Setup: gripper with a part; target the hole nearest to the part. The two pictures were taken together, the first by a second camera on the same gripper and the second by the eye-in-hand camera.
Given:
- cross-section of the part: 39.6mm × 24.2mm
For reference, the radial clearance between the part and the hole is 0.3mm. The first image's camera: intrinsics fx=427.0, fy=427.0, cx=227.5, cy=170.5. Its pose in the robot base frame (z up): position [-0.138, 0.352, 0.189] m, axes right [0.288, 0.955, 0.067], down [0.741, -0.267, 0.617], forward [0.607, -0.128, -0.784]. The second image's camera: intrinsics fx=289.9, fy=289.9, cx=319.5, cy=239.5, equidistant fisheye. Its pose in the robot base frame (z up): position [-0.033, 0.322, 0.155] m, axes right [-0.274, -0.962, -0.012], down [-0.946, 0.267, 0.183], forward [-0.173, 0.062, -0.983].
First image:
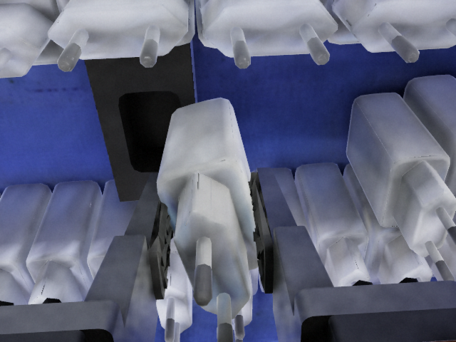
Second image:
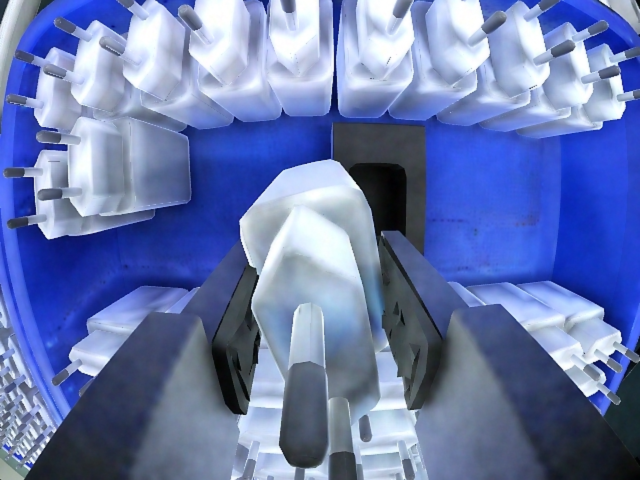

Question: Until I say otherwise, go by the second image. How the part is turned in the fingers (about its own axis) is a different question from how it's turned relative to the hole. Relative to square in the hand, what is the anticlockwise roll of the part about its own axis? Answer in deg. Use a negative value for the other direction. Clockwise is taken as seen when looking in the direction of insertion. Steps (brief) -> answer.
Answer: Across its leading end, its midline runs from (287, 223) to (351, 208)
Square in the fingers, that would run from (286, 216) to (352, 215)
So it's rolled about 12° anticlockwise
Final answer: 12
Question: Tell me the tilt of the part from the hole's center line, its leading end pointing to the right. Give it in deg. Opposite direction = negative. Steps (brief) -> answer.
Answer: Leading end at (319, 216)
50 mm back along its center line: (321, 283)
If it were straight, that would be at (315, 241)
The difference has a component of 6.3 px to the right
At about 4.97 px/mm, that's 6.3 / 4.97 = 1.3 mm
Its tail end leans asin(1.3 / 50) = 1° that way, so its leading end points to the left
Final answer: -1
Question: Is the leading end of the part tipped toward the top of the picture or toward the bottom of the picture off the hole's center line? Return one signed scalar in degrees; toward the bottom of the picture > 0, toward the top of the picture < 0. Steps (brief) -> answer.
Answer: Leading end at (319, 216)
50 mm back along its center line: (321, 283)
If it were straight, that would be at (315, 241)
The difference has a component of 43.0 px toward the bottom of the picture
At about 4.79 px/mm, that's 43.0 / 4.79 = 9.0 mm
Its tail end leans asin(9.0 / 50) = 10° that way, so its leading end points toward the top of the picture
Final answer: -10
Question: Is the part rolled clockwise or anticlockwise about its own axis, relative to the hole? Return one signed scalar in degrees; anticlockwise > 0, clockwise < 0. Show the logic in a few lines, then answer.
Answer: Across its leading end, its midline runs from (287, 223) to (351, 208)
Matched to the hole, that would run from (286, 216) to (352, 215)
So it's rolled about 12° anticlockwise
Final answer: 12
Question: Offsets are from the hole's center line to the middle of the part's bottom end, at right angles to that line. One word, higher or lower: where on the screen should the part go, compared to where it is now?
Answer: higher
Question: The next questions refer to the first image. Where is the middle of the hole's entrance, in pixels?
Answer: (154, 134)
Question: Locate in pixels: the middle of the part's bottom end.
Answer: (212, 147)
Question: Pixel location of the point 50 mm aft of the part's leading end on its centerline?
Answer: (213, 217)
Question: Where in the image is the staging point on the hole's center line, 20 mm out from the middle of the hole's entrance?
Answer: (150, 162)
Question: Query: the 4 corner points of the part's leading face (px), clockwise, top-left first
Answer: (168, 109), (229, 93), (253, 181), (197, 195)
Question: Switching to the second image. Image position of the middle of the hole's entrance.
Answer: (377, 211)
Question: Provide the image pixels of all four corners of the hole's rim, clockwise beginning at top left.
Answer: (347, 162), (406, 163), (404, 257), (347, 258)
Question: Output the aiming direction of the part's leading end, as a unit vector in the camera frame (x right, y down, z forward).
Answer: [-0.01, -0.36, 0.93]
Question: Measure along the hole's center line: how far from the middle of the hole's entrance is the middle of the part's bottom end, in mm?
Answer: 13.0 mm
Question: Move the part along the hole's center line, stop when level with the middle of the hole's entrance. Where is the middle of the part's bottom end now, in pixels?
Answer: (319, 212)
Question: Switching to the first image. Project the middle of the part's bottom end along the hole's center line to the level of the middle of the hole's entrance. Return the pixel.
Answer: (211, 129)
